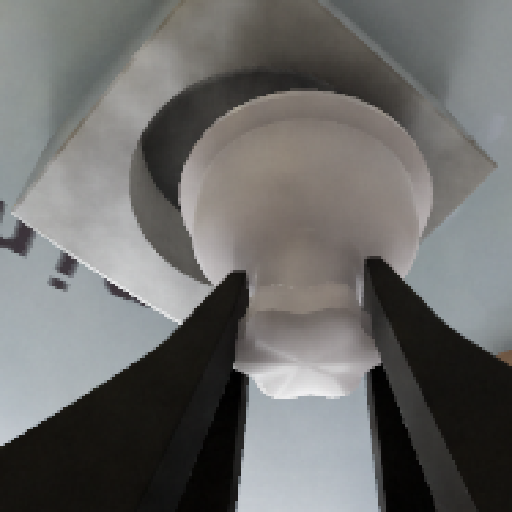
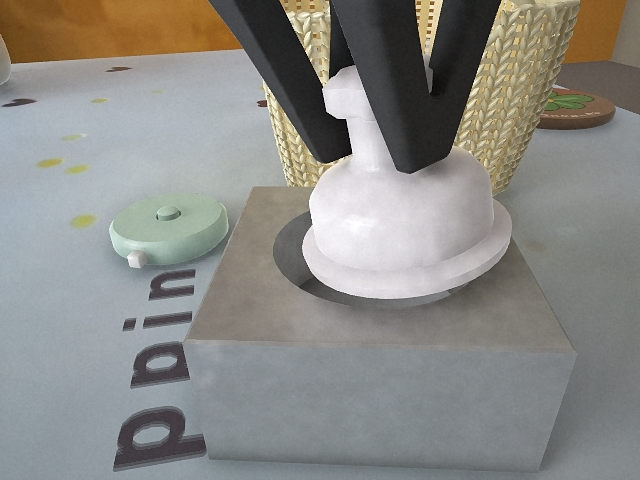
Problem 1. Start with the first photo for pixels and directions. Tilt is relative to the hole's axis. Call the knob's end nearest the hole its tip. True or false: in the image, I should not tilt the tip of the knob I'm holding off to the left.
False
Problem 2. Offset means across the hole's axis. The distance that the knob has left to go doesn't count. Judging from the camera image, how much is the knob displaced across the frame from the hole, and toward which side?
9.4 mm toward the right
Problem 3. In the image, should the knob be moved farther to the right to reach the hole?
No
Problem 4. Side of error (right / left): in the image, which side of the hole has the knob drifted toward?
Right
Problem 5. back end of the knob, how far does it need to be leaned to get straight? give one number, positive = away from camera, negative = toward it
-6°
